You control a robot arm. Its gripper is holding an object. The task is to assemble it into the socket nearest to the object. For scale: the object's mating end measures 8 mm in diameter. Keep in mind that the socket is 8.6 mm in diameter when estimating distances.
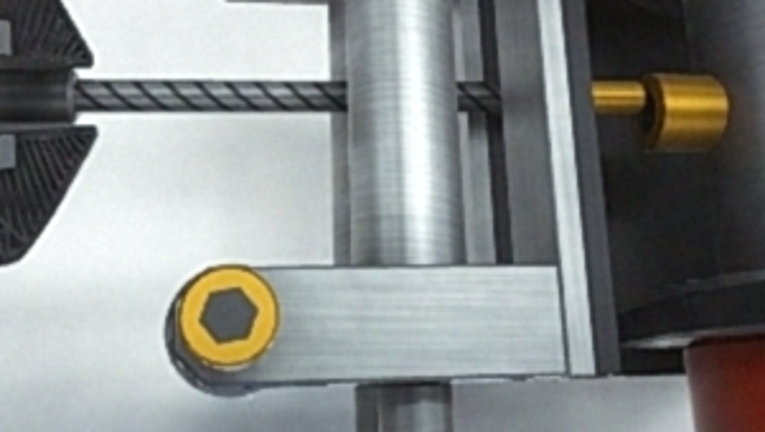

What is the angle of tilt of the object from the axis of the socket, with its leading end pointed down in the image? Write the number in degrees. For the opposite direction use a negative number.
-1
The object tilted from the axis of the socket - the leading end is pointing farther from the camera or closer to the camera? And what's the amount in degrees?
Farther, 1 degree
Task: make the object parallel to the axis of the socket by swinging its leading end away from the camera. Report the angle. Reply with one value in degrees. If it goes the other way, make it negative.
-1
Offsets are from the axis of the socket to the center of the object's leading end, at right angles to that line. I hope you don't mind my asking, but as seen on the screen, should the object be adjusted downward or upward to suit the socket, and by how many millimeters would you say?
Downward, 3.9 mm
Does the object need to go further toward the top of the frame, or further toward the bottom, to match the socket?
Further toward the bottom
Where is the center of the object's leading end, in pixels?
(639, 97)
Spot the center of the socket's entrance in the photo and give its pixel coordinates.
(646, 112)
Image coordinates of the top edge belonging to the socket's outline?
(647, 94)
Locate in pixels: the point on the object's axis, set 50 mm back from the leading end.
(451, 97)
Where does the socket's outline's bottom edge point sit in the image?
(645, 131)
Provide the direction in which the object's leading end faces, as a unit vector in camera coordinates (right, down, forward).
[0.99, -0.01, 0.15]
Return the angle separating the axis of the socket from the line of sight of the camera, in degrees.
64 degrees
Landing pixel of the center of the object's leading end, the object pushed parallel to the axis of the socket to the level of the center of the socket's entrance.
(647, 97)
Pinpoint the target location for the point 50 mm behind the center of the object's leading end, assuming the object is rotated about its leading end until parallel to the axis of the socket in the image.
(450, 93)
